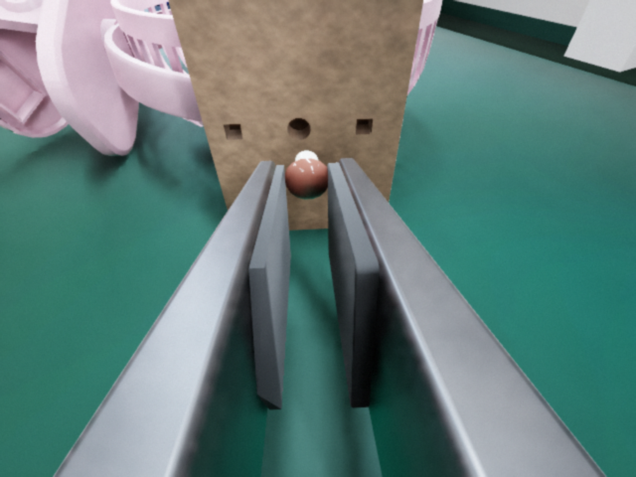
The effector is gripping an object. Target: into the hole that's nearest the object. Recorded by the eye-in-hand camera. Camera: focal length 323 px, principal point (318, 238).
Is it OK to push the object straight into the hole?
No. Move the object 2.1 mm left. Then push it straight in.
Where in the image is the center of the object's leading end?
(306, 161)
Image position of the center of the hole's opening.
(299, 129)
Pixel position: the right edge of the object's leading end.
(318, 160)
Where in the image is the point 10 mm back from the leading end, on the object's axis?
(307, 180)
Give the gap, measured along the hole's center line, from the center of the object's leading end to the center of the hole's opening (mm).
19.6 mm
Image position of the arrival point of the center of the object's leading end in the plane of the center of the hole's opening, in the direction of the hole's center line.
(305, 129)
